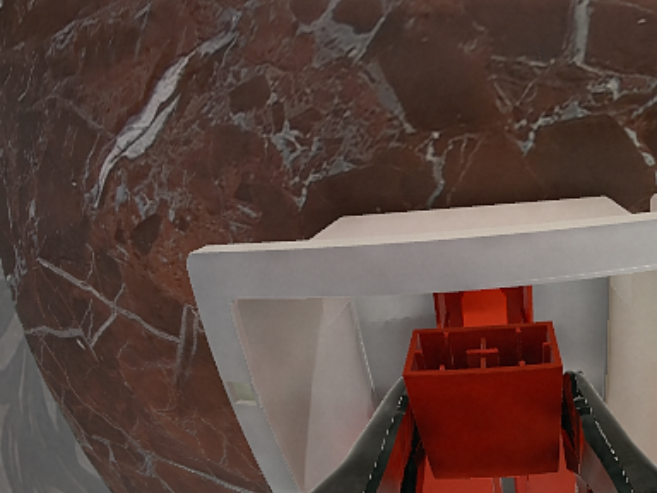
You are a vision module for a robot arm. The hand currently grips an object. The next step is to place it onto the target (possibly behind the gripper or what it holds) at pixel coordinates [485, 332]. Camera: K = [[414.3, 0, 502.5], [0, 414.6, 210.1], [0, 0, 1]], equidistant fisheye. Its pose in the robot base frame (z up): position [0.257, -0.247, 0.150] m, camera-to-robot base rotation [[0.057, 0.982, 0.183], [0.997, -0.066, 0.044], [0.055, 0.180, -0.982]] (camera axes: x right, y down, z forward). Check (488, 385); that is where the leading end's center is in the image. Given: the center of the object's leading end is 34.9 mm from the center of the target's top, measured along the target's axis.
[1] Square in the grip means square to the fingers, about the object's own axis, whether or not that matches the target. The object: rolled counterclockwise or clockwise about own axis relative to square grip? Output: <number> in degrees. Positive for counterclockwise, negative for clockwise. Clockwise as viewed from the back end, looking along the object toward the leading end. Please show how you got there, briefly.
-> Across its leading end, its midline runs from (426, 388) to (552, 380)
Square in the fingers, that would run from (426, 386) to (552, 381)
So it's rolled about 2° counterclockwise
So: 2
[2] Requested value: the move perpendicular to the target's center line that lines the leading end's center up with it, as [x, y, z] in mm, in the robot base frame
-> [2.6, -0.4, 0.0]
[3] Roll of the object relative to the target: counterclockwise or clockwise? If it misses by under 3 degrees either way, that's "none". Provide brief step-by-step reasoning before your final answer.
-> Across its leading end, its midline runs from (426, 388) to (552, 380)
Matched to the target, that would run from (426, 387) to (552, 381)
So it's rolled about 1° counterclockwise
So: none
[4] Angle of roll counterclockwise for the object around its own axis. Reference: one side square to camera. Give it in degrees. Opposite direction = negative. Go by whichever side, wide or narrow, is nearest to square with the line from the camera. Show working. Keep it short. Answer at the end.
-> Across its leading end, its midline runs from (426, 388) to (552, 380)
Square to the camera, that would run from (425, 384) to (552, 383)
So it's rolled about 4° counterclockwise
So: 4
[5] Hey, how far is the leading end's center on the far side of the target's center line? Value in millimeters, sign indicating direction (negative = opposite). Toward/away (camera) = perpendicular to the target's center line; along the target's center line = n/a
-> -2.7
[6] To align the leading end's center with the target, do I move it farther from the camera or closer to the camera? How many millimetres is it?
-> farther, 2.7 mm
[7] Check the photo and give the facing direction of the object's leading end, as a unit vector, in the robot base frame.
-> [-0.17, 0.03, -0.98]
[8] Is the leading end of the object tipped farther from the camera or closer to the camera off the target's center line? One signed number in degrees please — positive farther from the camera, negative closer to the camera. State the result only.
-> -10
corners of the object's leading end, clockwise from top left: (412, 328), (552, 320), (551, 427), (438, 434)
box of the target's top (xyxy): [429, 259, 536, 394]
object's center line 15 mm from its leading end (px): (489, 430)
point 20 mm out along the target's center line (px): (487, 364)
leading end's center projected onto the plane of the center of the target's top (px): (486, 325)
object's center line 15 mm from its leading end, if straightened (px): (490, 422)
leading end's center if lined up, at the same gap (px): (488, 394)
